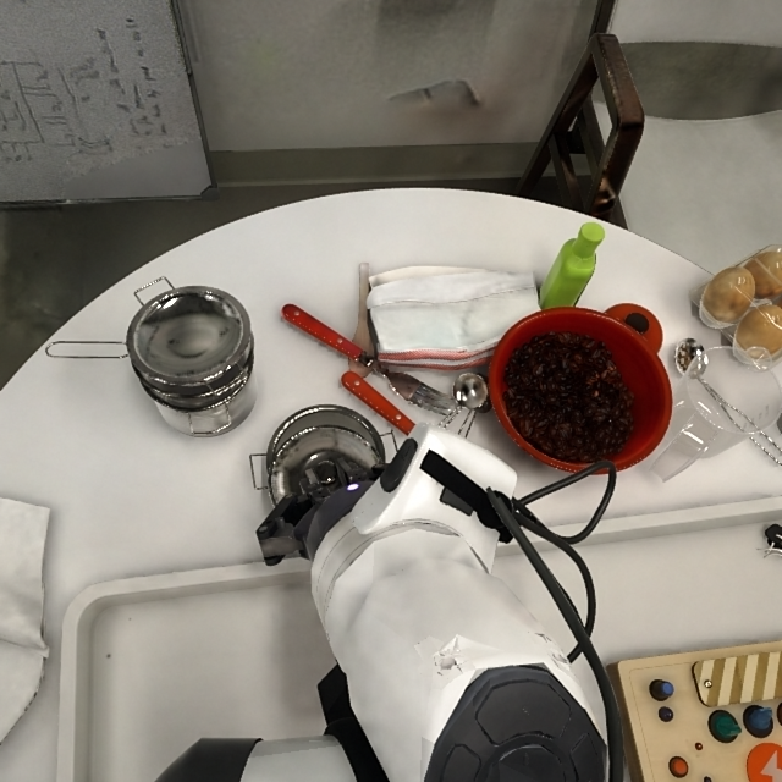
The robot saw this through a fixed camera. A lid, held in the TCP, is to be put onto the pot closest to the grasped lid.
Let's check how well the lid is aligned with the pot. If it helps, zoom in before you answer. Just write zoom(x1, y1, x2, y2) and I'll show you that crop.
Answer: zoom(220, 320, 500, 600)
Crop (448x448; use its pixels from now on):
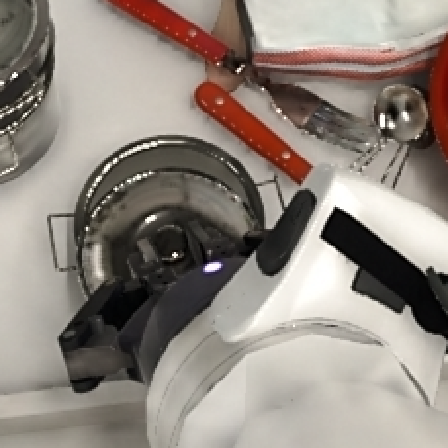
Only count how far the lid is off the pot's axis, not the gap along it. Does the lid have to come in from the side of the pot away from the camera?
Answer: No
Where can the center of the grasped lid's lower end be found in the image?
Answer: (171, 254)
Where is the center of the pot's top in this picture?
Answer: (170, 220)
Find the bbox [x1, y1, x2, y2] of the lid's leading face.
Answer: [76, 168, 264, 346]
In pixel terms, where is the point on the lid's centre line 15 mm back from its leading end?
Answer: (170, 244)
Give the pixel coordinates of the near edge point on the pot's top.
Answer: (173, 314)
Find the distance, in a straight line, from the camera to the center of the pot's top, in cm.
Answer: 62.0 cm
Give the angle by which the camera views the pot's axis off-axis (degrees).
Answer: 20°
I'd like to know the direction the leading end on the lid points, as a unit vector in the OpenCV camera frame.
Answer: [-0.05, 0.44, 0.90]
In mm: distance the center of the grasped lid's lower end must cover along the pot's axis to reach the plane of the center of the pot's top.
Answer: Can't tell exactly from this far: roughly 0 to 41 mm. A closer look would settle it.
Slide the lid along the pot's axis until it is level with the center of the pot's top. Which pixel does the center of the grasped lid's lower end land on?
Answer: (171, 260)
